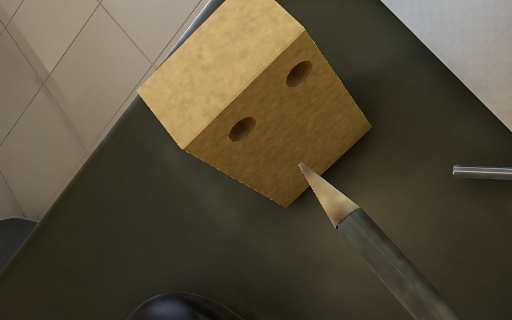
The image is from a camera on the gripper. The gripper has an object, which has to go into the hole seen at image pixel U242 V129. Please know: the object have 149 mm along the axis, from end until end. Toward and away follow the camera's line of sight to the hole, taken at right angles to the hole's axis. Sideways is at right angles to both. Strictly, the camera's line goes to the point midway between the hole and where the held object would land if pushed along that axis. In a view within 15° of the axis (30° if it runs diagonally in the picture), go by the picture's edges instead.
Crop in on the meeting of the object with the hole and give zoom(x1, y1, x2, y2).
zoom(160, 10, 450, 300)
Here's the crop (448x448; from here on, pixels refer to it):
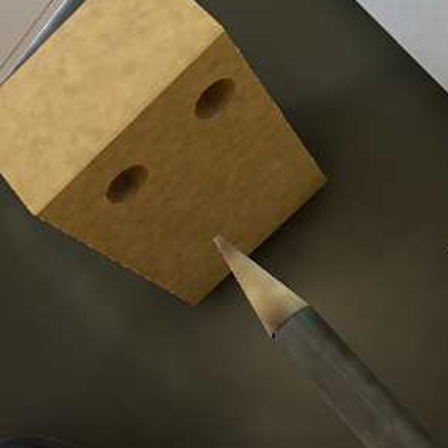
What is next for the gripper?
Tilt the object's back end 6° closer to the camera, pivoting on its leading end. Move the object 4.8 mm left and 5.1 mm farther from the camera. Then guide it straight in.
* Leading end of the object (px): (216, 237)
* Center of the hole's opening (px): (127, 184)
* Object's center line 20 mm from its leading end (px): (311, 342)
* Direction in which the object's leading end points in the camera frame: [-0.61, -0.70, 0.37]
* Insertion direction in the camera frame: [-0.57, -0.67, 0.47]
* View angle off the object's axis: 71°
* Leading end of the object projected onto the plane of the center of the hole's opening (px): (138, 151)
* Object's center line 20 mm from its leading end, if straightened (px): (308, 339)
